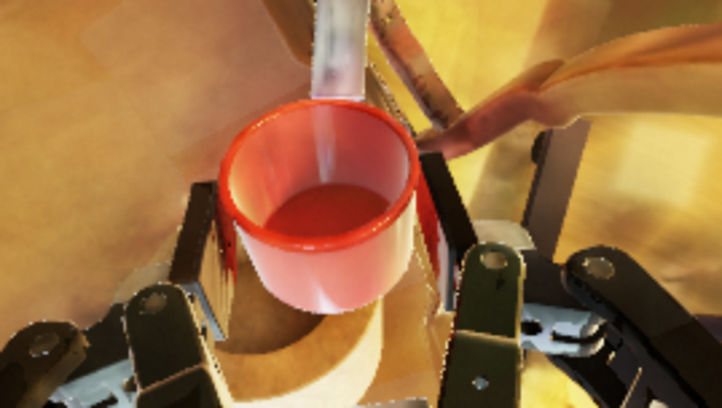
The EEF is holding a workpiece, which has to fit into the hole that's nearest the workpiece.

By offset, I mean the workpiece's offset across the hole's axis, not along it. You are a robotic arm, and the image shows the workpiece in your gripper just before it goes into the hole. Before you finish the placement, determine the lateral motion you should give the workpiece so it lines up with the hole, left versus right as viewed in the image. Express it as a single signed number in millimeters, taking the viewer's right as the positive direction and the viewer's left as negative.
-25.3 mm
